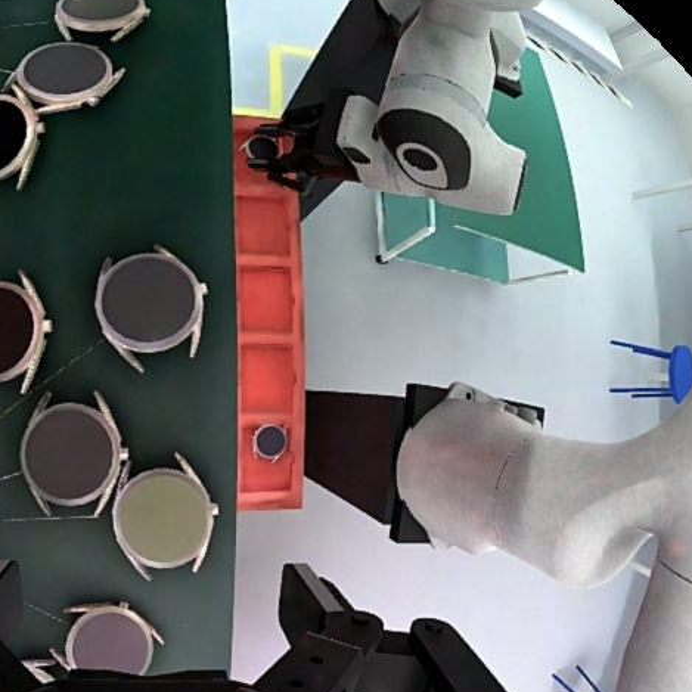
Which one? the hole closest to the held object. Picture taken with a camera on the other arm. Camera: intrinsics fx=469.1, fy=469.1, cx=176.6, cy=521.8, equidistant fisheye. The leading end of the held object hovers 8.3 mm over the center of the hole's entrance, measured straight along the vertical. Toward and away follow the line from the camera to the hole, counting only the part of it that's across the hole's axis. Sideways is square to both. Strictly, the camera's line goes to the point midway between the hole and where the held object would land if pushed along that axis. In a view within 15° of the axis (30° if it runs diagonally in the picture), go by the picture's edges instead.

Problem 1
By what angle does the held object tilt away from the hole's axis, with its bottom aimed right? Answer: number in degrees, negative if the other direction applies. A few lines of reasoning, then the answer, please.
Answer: Bottom at [261, 151]
10 mm back along its center line: [263, 148]
If it were straight, that would be at [263, 148]
The difference has a component of 0.3 px right
At about 0.76 px/mm, that's 0.3 / 0.76 = 0.4 mm
Its upper end leans asin(0.4 / 10) = 2° that way, so its bottom points left
Answer: -2
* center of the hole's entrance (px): [257, 156]
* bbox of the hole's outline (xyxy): [226, 127, 288, 187]
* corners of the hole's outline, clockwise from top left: [226, 127], [284, 133], [288, 187], [229, 182]
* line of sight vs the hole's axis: 31 degrees
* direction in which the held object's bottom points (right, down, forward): [-0.10, -0.31, 0.94]
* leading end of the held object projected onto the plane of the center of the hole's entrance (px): [260, 154]
